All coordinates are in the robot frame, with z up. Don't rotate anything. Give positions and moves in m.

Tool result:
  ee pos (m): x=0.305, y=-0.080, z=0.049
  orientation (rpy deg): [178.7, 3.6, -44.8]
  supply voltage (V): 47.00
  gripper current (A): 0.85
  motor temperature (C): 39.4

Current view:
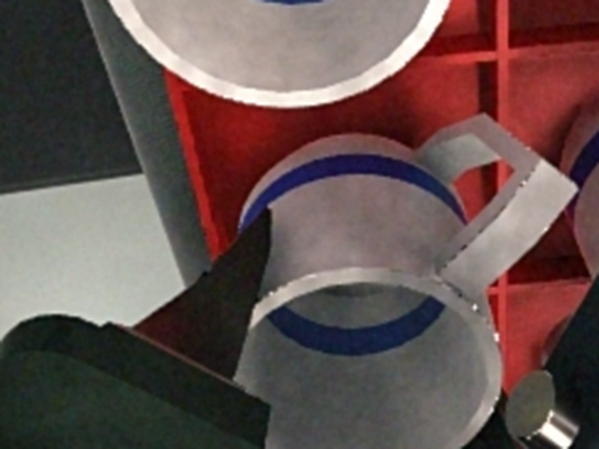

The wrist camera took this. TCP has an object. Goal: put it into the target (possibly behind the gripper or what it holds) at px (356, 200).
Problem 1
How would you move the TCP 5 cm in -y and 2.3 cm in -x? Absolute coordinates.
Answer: x=0.282, y=-0.130, z=0.049
